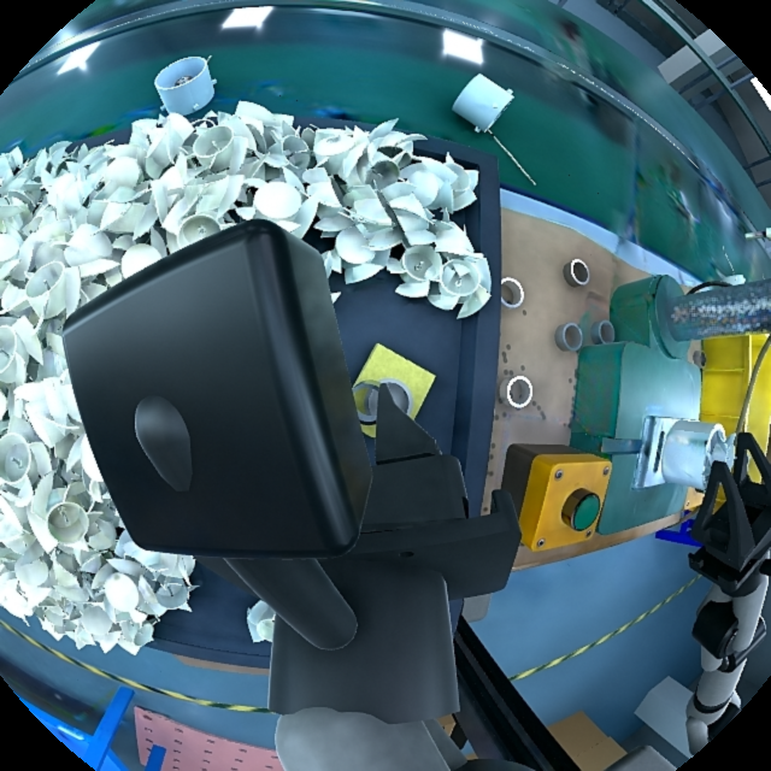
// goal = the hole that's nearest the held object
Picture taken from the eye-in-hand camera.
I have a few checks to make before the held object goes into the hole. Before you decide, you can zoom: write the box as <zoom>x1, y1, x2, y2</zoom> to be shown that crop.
<zoom>280, 330, 420, 470</zoom>
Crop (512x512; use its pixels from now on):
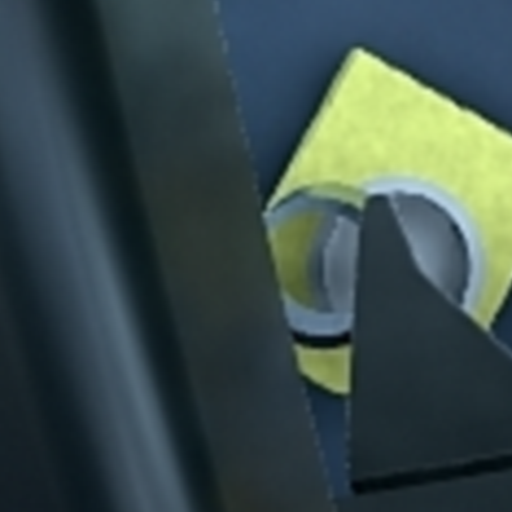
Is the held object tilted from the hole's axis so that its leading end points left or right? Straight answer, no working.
right
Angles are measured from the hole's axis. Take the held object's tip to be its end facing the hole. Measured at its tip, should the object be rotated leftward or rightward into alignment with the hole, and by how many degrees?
Leftward, 17°
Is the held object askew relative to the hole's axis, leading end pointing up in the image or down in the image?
up
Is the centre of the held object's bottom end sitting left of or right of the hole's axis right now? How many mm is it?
12.8 mm left
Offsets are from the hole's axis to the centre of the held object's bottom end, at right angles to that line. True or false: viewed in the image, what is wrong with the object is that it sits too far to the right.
False
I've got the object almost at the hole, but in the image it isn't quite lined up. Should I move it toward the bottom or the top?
bottom
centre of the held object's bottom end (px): (330, 255)
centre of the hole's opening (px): (398, 268)
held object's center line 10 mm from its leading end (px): (320, 272)
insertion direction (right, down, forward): [-0.20, -0.01, 0.98]
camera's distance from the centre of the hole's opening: 20.2 cm
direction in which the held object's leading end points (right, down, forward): [0.11, -0.20, 0.97]
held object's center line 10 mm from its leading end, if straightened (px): (341, 259)
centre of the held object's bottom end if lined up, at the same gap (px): (409, 271)
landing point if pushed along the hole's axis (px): (322, 253)
